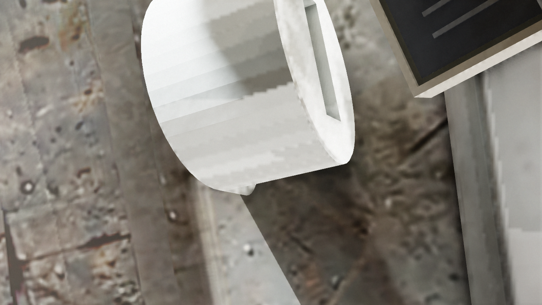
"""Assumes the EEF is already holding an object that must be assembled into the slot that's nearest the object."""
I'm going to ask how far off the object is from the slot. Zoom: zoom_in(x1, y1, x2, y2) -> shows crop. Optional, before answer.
zoom_in(260, 0, 530, 270)
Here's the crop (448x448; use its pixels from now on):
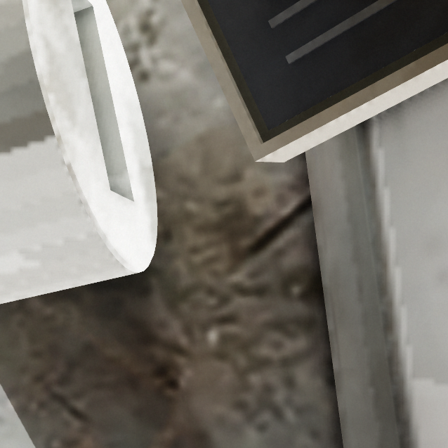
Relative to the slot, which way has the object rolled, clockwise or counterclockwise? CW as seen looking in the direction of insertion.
Counterclockwise
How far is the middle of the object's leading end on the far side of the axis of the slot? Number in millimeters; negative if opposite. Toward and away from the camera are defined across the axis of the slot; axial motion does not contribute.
+0.5
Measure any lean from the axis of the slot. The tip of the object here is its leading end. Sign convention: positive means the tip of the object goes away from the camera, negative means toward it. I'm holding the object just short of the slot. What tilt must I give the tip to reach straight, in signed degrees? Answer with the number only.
-14
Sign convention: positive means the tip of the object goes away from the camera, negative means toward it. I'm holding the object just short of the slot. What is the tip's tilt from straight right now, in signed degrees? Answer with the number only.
14
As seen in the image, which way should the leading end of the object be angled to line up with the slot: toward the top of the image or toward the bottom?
top
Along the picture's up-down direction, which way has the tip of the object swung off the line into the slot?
Downward
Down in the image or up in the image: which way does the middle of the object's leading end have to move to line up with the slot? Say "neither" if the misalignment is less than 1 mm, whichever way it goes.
Up
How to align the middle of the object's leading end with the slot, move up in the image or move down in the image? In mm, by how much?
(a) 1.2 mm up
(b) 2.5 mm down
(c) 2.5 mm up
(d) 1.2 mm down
c
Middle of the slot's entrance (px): (101, 91)
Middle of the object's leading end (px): (225, 66)
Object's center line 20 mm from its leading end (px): (325, 3)
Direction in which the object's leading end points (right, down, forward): [-0.70, 0.39, 0.60]
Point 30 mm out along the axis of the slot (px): (255, 42)
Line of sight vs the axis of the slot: 77°
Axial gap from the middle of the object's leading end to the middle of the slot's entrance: 23.8 mm
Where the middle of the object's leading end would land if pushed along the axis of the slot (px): (105, 103)
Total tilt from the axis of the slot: 20°
